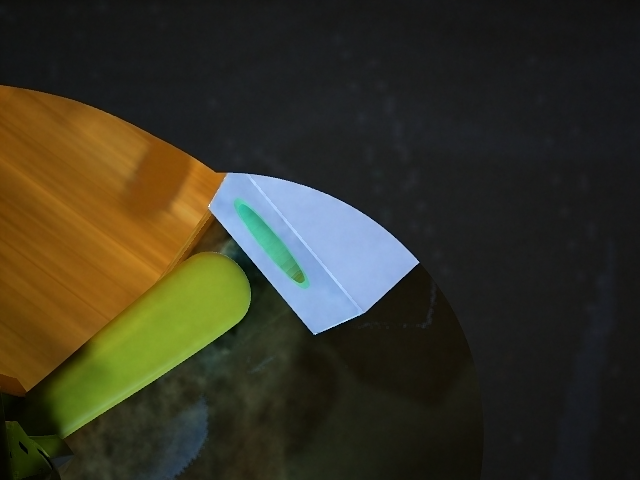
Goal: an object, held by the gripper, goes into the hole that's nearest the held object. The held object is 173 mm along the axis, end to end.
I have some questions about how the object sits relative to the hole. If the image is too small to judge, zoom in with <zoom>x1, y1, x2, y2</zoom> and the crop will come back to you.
<zoom>0, 100, 380, 480</zoom>
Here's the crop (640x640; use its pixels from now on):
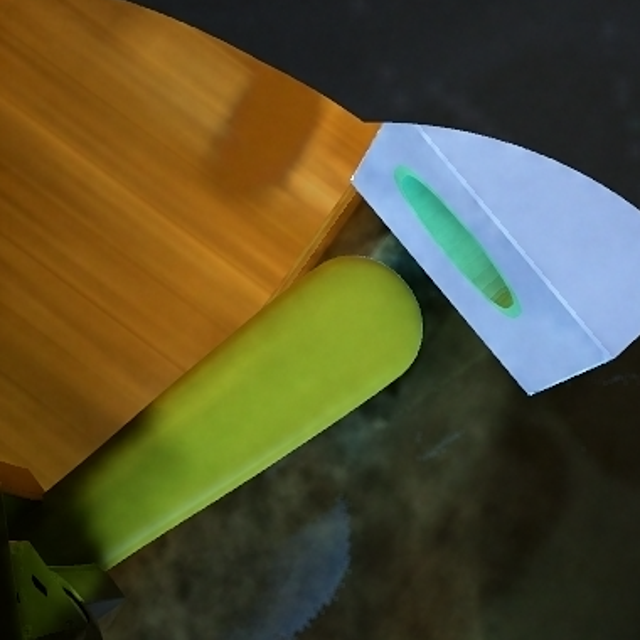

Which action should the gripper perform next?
Tilt the object's back end 2.6° toward the bottom of the picture, pivoting on its leading end. Shift the object 3.2 mm nearer to the camera. Then guide it straight in.
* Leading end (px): (406, 285)
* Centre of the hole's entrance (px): (456, 242)
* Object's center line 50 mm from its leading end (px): (157, 468)
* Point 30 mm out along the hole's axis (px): (322, 351)
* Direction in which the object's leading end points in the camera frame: [0.73, -0.55, 0.40]
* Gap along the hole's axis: 10.9 mm
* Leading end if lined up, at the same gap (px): (409, 280)
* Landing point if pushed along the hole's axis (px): (452, 247)
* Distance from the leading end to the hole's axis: 3.2 mm
